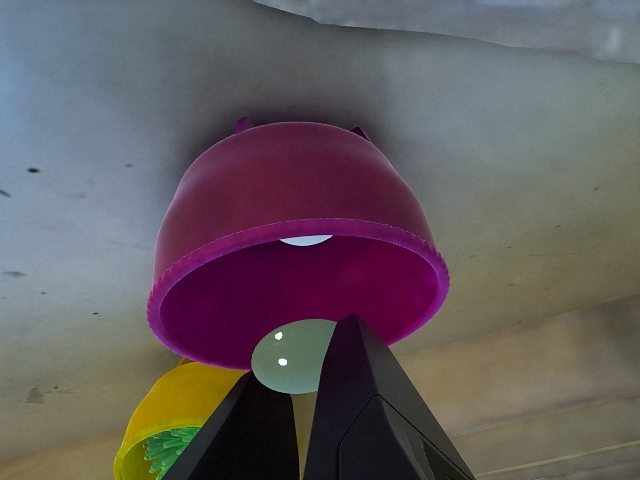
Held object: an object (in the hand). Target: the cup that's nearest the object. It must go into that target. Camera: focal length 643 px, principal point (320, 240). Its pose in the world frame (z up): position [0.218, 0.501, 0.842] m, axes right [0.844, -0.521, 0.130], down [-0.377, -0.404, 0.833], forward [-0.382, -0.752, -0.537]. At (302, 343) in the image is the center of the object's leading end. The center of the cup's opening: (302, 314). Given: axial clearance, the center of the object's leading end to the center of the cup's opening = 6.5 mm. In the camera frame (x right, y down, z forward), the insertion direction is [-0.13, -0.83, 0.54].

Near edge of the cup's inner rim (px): (293, 239)
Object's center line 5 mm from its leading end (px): (307, 366)
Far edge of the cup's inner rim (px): (308, 366)
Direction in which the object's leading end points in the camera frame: [-0.19, -0.74, 0.65]
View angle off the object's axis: 58°
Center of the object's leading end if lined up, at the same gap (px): (306, 344)
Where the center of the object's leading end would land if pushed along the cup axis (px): (298, 313)
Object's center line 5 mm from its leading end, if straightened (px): (305, 368)

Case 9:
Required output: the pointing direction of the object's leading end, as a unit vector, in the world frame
[-0.13, -0.09, -0.99]

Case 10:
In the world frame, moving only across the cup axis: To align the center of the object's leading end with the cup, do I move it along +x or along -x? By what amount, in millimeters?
0.2 mm +x

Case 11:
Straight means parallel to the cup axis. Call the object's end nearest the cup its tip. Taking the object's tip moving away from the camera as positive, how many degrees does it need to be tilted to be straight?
-8°

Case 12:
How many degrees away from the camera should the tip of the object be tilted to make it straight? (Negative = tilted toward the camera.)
-8°

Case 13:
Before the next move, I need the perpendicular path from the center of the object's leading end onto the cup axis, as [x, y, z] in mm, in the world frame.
[0.2, -0.9, 0.0]

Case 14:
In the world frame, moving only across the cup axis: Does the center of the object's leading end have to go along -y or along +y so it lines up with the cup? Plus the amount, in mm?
0.9 mm -y

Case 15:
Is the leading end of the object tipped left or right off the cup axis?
Left

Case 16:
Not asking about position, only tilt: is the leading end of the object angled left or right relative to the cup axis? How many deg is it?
4° left

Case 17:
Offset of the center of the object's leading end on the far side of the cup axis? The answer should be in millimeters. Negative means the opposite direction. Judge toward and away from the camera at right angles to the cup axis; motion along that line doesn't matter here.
-0.7

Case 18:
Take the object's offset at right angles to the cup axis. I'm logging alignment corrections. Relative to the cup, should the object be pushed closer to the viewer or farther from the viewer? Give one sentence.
It should be pushed farther from the viewer.

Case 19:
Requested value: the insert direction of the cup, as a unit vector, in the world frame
[0.00, 0.00, -1.00]
